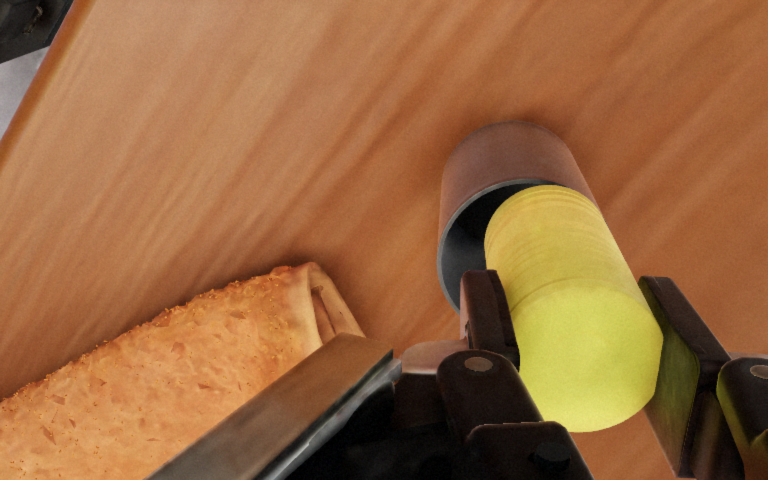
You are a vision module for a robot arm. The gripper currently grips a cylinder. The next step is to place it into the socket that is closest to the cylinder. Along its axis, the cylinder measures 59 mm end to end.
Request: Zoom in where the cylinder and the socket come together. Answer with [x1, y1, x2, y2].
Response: [330, 30, 730, 430]
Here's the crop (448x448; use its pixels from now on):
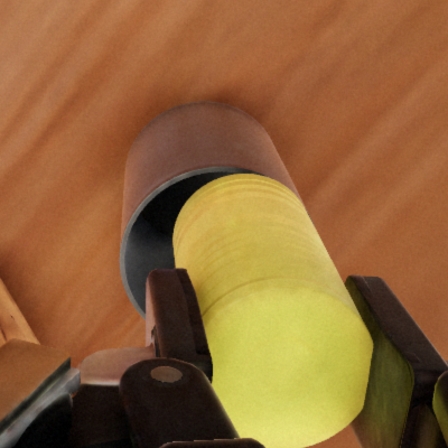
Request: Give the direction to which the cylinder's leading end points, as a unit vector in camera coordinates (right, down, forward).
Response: [0.07, -0.36, 0.93]
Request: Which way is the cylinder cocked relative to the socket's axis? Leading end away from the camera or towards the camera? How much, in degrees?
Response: Away, 1 deg
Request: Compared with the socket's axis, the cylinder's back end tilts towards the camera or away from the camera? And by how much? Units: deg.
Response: Towards, 1 deg
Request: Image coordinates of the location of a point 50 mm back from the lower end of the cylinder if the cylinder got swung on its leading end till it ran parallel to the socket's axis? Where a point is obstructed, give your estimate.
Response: [271, 348]
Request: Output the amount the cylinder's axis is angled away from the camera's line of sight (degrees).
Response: 22 deg
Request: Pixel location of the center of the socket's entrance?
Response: [218, 261]
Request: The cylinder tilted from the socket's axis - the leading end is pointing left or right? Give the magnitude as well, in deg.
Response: Left, 1 deg
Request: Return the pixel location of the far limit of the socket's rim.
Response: [238, 342]
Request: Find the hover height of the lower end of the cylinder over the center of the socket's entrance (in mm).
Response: 1.6 mm
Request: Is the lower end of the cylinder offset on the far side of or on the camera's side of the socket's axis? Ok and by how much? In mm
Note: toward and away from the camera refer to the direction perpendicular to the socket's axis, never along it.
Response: Camera's side, 4.8 mm
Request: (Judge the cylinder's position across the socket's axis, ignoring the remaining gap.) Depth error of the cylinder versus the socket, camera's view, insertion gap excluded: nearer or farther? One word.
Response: nearer
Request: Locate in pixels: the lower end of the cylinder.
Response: [241, 238]
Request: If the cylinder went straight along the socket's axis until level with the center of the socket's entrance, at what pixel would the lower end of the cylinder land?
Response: [240, 235]
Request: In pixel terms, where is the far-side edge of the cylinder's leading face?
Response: [255, 298]
